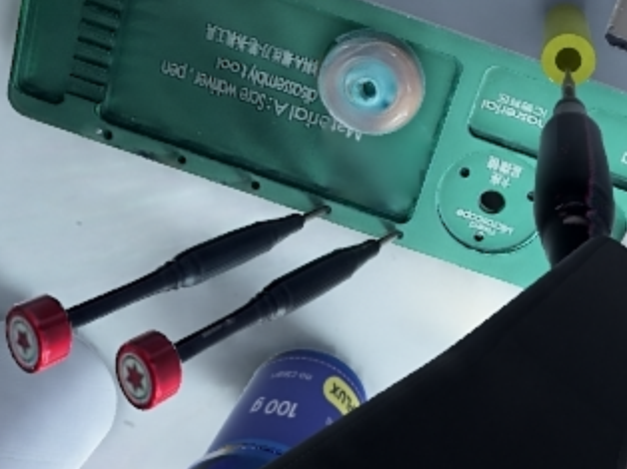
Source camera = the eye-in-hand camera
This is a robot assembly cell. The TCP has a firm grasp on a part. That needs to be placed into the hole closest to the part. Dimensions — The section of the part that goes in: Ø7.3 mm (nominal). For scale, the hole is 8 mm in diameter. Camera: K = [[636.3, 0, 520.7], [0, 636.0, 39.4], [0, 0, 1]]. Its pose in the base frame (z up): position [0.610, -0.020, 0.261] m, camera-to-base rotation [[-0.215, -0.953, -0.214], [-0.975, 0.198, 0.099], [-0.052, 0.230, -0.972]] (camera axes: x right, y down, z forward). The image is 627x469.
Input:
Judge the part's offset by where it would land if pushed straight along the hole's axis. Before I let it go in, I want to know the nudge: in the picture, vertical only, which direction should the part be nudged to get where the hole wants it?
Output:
Down
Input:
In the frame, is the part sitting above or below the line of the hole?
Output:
Above
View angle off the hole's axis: 15°
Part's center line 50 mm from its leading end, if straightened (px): (572, 139)
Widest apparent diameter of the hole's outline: 27 px
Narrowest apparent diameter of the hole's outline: 26 px
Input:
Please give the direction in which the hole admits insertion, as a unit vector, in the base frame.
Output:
[0.00, 0.00, -1.00]
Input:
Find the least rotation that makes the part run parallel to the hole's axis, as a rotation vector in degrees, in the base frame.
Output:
[0, -1, 0]
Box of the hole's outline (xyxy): [555, 47, 581, 73]
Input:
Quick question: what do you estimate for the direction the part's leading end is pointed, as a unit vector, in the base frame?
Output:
[-0.01, 0.00, -1.00]
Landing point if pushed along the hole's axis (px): (566, 54)
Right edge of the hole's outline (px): (581, 60)
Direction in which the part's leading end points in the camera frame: [0.06, -0.22, 0.97]
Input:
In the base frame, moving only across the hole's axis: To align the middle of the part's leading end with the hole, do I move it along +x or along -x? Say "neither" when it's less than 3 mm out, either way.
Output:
neither
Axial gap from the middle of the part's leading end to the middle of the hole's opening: 0.0157 m
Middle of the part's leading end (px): (567, 69)
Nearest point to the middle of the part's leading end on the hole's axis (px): (569, 75)
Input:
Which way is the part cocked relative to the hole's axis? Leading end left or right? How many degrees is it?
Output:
0°
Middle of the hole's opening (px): (568, 60)
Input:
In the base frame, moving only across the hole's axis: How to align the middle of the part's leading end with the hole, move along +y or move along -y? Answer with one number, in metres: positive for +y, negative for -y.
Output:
-0.0001
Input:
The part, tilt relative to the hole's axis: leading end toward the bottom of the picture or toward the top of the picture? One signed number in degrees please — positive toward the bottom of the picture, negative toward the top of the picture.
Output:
1
